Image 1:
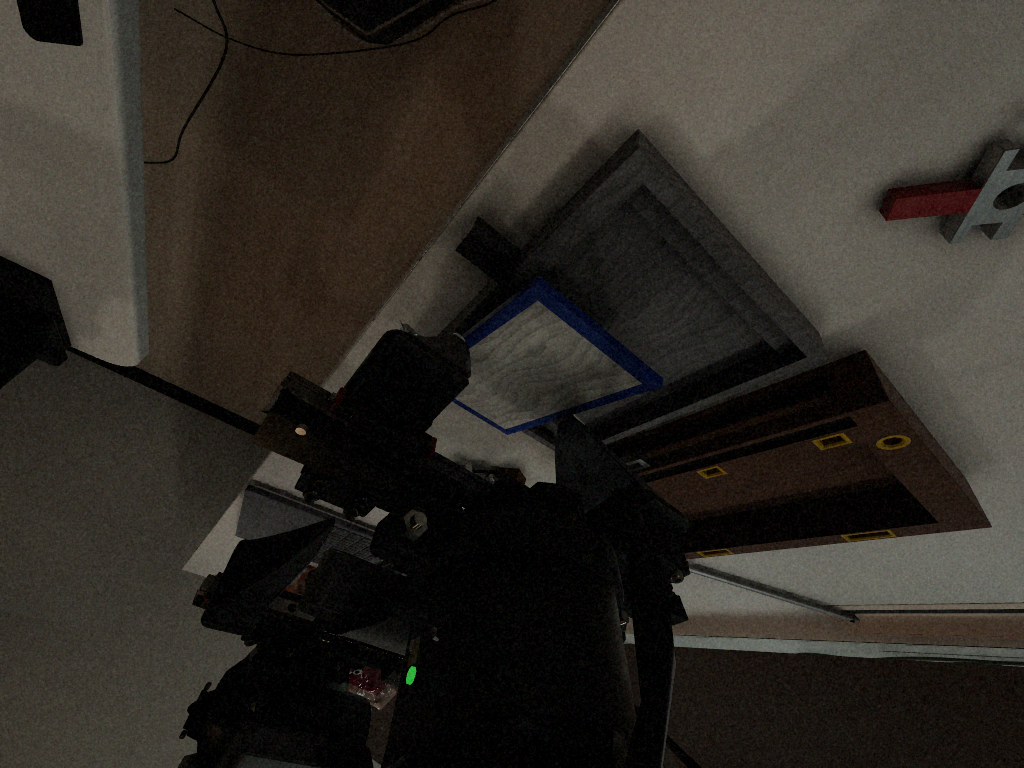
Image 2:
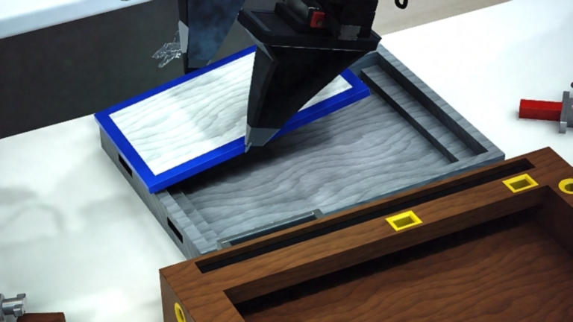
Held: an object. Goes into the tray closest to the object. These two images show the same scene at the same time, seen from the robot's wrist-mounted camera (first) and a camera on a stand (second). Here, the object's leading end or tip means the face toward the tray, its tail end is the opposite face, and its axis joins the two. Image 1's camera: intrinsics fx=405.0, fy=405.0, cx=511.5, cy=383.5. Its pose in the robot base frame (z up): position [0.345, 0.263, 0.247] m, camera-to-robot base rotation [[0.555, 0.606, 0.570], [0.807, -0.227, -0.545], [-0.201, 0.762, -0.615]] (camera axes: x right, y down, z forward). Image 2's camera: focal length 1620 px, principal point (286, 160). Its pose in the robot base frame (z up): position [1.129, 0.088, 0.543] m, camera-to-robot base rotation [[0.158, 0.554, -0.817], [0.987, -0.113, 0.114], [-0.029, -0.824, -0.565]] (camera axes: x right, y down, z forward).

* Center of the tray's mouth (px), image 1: (592, 365)
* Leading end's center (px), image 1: (520, 373)
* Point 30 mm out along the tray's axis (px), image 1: (587, 413)
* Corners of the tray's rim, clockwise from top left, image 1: (433, 372), (643, 181), (808, 357), (568, 454)
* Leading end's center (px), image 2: (231, 109)
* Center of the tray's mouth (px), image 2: (299, 139)
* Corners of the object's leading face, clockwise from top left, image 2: (95, 121), (303, 31), (370, 95), (150, 195)
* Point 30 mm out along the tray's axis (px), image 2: (298, 86)
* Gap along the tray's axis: 10.3 mm
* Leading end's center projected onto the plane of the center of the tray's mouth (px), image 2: (232, 126)
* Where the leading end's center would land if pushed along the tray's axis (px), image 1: (523, 359)

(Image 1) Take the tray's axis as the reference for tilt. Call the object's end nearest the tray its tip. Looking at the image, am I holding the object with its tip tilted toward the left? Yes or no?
No

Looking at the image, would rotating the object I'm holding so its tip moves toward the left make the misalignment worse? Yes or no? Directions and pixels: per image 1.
No

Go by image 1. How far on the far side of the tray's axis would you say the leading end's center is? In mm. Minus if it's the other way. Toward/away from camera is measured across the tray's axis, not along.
3.9

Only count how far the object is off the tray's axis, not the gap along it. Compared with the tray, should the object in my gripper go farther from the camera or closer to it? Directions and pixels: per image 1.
It should go closer to the camera.

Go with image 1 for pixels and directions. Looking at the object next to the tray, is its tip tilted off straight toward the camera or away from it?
Its tip is tilted off toward the camera.

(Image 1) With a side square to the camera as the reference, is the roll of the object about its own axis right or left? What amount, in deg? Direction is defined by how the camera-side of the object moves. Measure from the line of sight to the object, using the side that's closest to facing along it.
Right, 27°

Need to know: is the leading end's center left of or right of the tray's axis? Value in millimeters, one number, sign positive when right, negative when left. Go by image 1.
-35.4

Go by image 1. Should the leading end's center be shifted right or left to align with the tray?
Right

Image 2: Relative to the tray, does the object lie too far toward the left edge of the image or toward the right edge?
It lies too far toward the left edge.

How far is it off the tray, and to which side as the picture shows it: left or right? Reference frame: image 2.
32.8 mm to the left

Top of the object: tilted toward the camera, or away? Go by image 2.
Toward

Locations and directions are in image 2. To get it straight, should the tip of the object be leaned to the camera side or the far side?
Lean it 3° to the camera side.

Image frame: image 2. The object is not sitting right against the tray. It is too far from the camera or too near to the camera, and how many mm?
Too far from the camera, by 13.8 mm.
